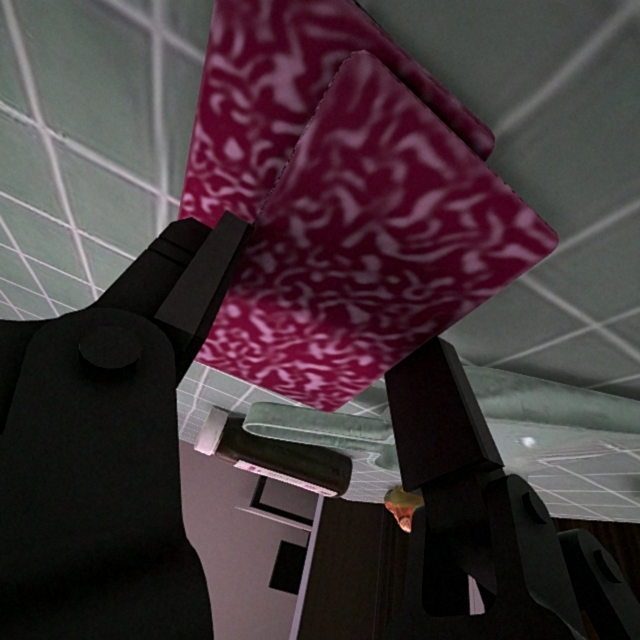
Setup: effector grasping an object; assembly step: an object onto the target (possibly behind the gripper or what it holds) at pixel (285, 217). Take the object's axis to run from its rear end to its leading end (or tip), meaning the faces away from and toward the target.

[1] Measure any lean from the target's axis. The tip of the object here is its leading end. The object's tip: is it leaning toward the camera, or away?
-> away
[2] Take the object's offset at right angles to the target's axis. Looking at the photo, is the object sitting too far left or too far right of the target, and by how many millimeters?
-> Too far right, 22 mm
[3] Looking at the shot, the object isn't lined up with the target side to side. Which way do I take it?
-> Left
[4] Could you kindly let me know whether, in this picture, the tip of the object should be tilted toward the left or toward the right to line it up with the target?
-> The tip should be tilted toward the right.
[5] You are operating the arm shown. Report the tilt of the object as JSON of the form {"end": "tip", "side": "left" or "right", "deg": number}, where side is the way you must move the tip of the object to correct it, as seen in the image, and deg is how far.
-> {"end": "tip", "side": "right", "deg": 8}
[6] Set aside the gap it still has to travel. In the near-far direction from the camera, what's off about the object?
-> It's too far from the camera.
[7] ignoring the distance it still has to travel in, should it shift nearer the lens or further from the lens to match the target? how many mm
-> nearer the lens, 6 mm
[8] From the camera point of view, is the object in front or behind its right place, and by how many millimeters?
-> Behind, 6 mm
